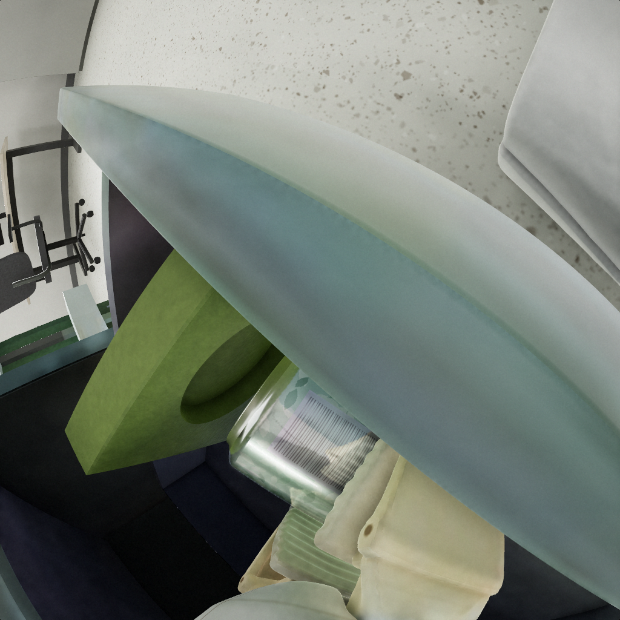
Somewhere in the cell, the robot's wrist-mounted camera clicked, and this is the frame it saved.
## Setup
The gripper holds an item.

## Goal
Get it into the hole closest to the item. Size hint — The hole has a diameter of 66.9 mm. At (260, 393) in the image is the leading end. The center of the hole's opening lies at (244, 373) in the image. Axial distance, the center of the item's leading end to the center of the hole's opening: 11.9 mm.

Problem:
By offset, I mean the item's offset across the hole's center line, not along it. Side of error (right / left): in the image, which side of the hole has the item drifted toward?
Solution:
Left
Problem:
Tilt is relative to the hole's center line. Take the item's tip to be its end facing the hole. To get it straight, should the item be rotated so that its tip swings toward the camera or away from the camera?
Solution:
Away from the camera
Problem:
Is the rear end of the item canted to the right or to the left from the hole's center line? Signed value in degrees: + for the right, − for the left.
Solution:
+10.4
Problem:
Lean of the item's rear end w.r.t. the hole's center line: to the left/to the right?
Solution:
right
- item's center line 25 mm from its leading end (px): (308, 427)
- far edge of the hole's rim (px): (259, 389)
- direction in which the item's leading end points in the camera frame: [-0.82, -0.57, 0.09]
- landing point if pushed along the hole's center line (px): (243, 374)
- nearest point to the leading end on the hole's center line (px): (262, 391)
